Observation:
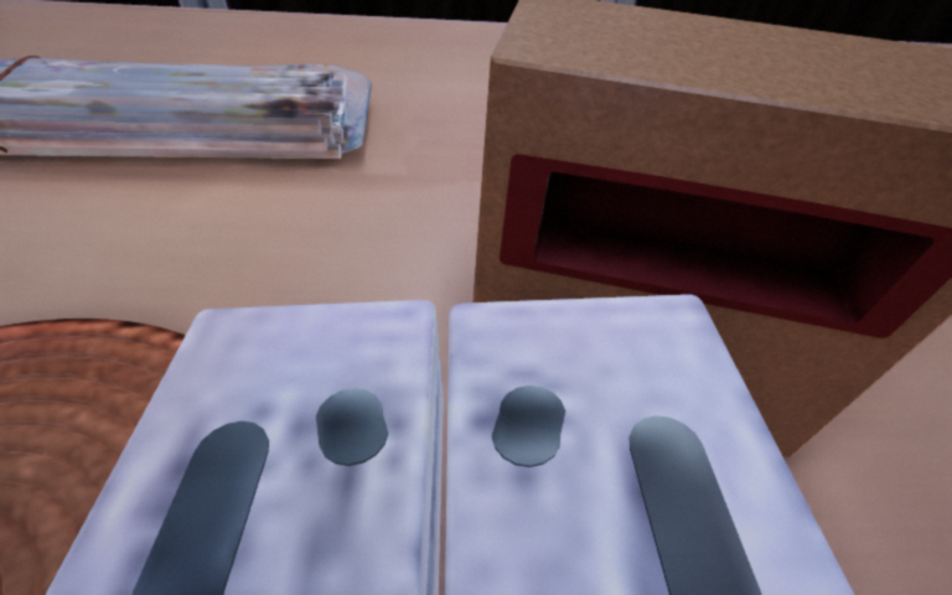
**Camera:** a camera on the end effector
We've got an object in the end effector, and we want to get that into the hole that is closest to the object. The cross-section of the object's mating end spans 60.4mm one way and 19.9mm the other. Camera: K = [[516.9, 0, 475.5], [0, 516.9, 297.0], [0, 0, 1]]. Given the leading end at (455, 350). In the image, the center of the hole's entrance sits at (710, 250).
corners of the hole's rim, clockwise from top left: (549, 169), (939, 237), (856, 324), (532, 261)
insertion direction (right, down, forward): [0.22, -0.71, 0.66]
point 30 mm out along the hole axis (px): (727, 389)
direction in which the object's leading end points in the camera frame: [-0.03, -0.67, 0.74]
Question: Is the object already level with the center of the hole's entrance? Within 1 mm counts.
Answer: no
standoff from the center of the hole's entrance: 37 mm
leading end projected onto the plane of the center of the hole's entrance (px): (506, 189)
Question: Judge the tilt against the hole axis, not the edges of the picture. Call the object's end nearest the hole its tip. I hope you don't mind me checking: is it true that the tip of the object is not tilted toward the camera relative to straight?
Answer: Yes
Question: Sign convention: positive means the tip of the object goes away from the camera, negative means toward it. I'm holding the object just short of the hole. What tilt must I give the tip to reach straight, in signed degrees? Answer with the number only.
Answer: -4
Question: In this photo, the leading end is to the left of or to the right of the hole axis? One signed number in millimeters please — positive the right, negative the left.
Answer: -37
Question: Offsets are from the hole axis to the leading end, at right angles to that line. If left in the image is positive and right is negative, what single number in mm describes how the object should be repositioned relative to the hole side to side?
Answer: -37 mm
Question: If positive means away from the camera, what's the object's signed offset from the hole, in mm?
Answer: -12 mm
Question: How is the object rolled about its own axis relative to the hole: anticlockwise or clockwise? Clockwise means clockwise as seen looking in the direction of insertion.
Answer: anticlockwise
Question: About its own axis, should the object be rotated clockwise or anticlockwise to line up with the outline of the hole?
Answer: clockwise
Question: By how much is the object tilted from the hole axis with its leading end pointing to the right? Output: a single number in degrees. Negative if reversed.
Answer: -15
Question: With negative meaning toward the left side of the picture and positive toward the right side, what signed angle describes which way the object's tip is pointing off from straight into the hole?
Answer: -15°
